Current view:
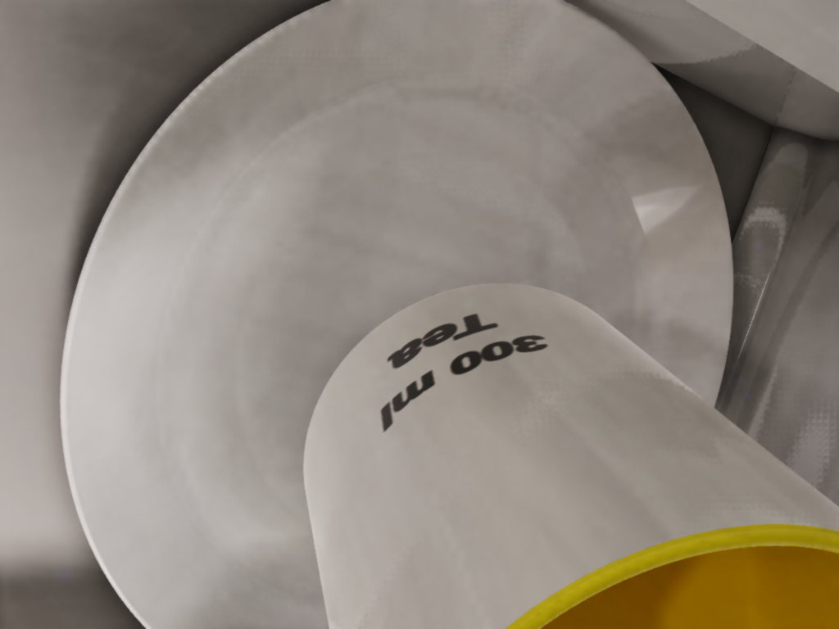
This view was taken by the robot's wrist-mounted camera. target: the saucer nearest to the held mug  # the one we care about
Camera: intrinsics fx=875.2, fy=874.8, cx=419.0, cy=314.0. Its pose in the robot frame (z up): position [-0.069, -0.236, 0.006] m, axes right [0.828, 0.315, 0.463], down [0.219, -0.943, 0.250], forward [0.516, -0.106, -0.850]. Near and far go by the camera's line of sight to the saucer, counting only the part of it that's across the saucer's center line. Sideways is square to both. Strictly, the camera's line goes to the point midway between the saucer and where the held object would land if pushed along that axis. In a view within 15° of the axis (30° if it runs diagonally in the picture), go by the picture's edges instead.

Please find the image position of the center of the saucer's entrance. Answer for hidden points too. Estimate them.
[461, 373]
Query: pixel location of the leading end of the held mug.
[480, 449]
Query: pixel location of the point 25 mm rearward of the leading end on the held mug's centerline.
[515, 509]
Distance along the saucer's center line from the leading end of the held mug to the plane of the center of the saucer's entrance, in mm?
26.6 mm
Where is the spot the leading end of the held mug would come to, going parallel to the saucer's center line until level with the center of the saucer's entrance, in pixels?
[425, 408]
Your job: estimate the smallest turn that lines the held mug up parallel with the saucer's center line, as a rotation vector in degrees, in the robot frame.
[-9, 13, 0]
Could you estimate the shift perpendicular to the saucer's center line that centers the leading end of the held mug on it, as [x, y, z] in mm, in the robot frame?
[7.1, 10.9, 0.0]
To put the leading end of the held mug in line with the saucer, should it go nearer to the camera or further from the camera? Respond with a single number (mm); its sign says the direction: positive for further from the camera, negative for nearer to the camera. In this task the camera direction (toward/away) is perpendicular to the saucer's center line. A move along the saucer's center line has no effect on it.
3.4
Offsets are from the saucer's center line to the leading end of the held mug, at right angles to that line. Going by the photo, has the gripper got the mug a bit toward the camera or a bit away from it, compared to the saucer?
A bit toward the camera, 3.4 mm.
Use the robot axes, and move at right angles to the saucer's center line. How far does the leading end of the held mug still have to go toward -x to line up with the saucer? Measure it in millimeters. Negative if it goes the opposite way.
-7.1
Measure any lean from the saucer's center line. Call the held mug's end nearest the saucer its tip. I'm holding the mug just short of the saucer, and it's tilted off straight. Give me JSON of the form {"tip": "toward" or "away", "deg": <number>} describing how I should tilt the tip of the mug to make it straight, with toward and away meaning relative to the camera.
{"tip": "toward", "deg": 9}
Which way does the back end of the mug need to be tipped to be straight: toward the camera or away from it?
The back end needs to be tipped away from the camera.
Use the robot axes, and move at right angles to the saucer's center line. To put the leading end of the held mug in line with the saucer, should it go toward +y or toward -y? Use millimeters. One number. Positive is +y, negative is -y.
10.9
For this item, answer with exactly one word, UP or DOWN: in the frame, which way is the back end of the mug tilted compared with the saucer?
DOWN
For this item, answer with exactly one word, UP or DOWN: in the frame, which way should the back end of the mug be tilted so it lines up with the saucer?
UP
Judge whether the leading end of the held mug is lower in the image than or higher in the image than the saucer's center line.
Lower
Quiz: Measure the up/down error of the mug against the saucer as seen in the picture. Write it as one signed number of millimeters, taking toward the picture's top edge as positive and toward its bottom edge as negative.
-12.6 mm
